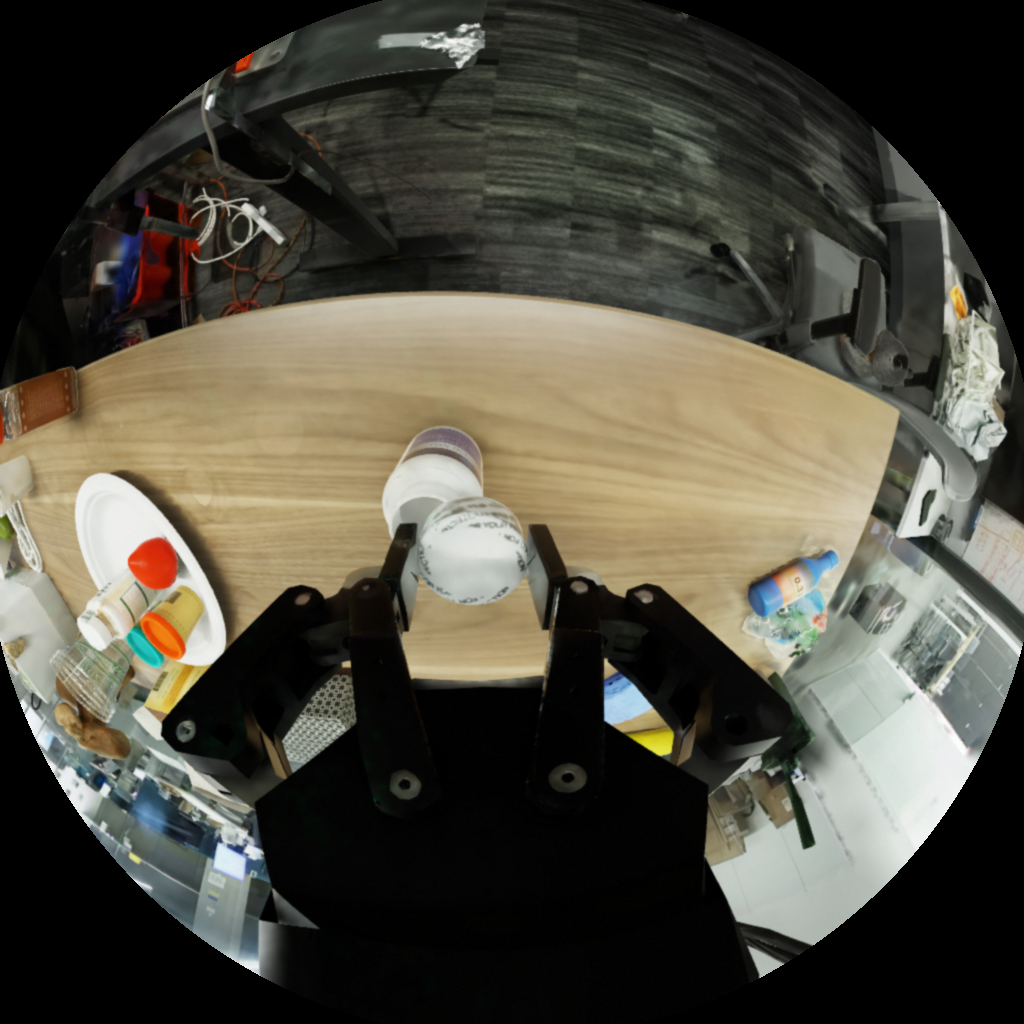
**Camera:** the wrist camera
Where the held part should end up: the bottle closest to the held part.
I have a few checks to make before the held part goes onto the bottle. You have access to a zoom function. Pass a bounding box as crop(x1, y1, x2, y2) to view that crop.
crop(360, 410, 610, 660)
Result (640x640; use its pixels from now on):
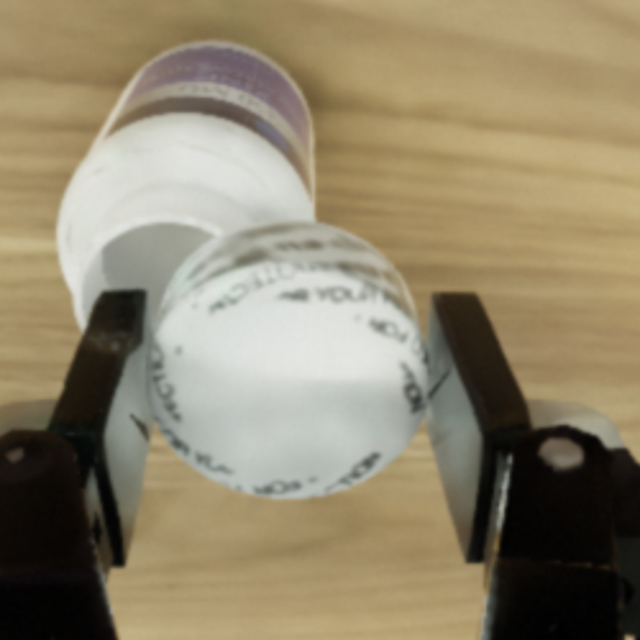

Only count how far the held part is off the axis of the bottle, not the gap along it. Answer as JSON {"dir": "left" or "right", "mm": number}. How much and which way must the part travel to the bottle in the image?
{"dir": "left", "mm": 18}

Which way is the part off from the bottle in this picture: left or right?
right
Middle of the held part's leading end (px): [288, 331]
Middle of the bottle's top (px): [171, 306]
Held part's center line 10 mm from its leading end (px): [288, 367]
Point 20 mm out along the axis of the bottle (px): [154, 378]
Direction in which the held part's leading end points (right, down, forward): [-0.10, -0.45, 0.89]
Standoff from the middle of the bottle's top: 3 mm
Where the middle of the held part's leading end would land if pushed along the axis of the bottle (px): [288, 321]
